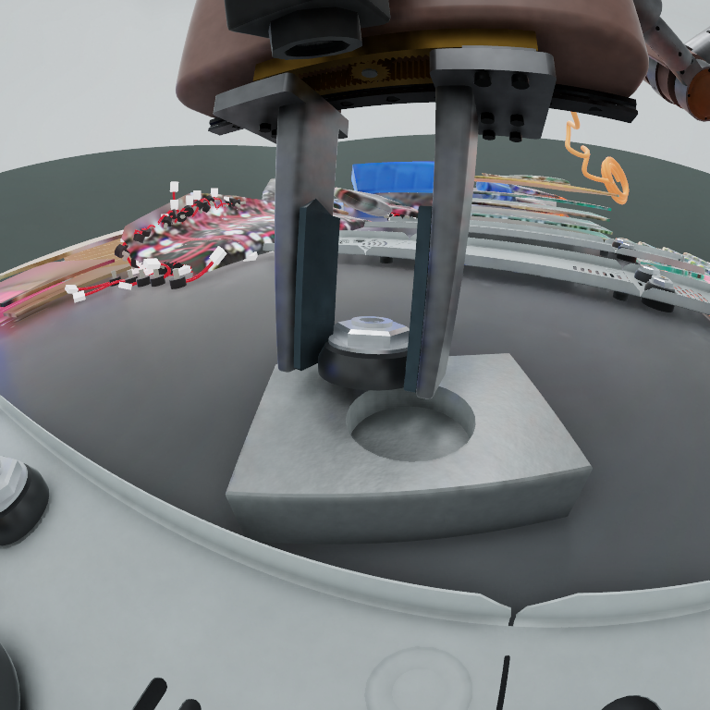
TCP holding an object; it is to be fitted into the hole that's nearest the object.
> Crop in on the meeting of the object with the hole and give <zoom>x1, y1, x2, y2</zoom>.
<zoom>240, 140, 580, 480</zoom>
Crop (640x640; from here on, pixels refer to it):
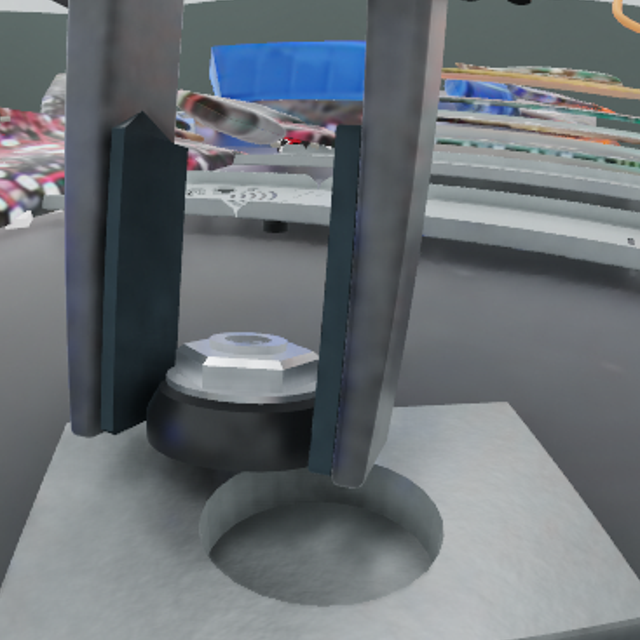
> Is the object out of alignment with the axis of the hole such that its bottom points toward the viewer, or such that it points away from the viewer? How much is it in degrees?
11 degrees toward
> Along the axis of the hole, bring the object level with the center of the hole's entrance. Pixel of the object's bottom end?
[244, 459]
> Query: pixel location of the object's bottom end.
[243, 435]
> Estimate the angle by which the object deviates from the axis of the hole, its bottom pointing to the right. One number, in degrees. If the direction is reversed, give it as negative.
-4
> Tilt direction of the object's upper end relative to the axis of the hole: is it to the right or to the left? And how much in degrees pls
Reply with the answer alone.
4 degrees right
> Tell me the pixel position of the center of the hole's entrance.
[321, 519]
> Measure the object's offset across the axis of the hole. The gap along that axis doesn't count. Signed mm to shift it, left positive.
-11.2 mm
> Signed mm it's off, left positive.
11.2 mm
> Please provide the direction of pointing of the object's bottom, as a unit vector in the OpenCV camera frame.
[-0.03, 0.96, 0.28]
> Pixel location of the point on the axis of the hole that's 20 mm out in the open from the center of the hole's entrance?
[326, 387]
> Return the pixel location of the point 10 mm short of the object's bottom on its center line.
[246, 372]
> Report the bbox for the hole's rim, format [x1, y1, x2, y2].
[199, 455, 443, 606]
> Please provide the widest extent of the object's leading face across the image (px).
193
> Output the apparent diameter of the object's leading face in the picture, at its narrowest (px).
63
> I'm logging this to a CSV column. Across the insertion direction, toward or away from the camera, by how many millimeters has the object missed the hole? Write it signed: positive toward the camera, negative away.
-15.6
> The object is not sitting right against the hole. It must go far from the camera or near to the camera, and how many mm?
Near to the camera, by 15.6 mm.
